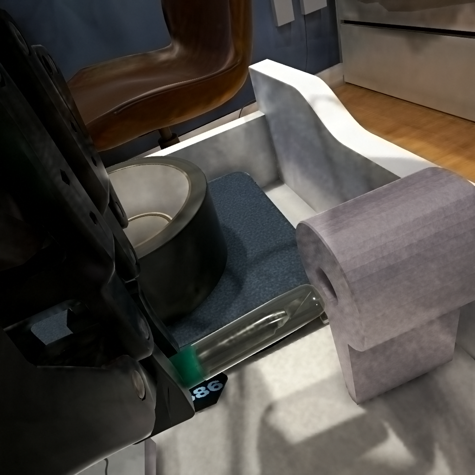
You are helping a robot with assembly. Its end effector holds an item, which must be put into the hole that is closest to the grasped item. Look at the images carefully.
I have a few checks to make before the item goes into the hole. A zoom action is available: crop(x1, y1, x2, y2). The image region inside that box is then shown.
crop(140, 160, 380, 400)
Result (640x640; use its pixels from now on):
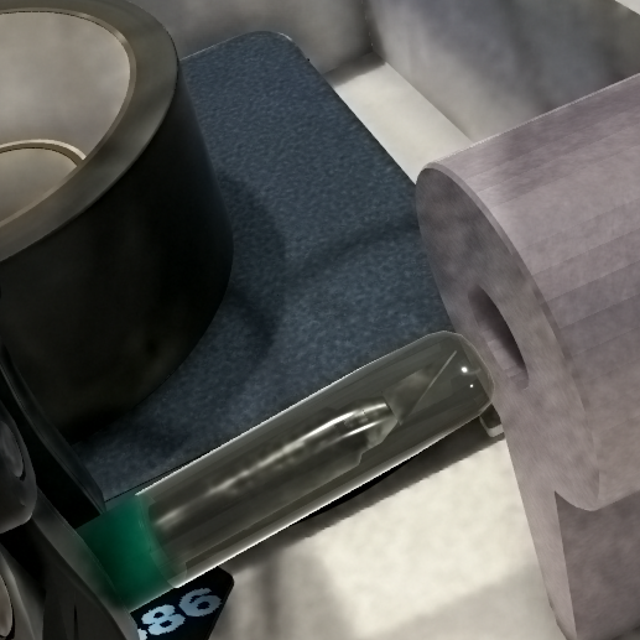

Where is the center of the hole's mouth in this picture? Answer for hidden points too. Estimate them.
(496, 334)

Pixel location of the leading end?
(481, 357)

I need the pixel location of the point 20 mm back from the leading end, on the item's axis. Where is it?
(338, 437)

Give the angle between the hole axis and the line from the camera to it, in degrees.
76.6

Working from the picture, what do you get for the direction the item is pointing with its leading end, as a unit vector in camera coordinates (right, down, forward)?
[0.87, -0.49, -0.01]

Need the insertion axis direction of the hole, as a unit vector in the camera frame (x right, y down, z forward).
[0.92, -0.39, 0.07]

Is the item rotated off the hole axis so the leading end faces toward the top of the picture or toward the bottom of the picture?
Up

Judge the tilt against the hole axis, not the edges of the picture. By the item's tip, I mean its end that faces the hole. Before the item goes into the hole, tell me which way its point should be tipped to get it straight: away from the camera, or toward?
Away

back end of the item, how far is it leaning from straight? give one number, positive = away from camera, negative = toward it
+5.9°

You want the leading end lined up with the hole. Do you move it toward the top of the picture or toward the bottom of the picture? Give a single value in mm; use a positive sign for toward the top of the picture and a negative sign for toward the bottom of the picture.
1.8

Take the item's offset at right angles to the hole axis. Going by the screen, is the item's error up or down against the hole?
The error is down on the screen.

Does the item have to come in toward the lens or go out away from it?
out

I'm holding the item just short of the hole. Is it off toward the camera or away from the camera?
It's off toward the camera.
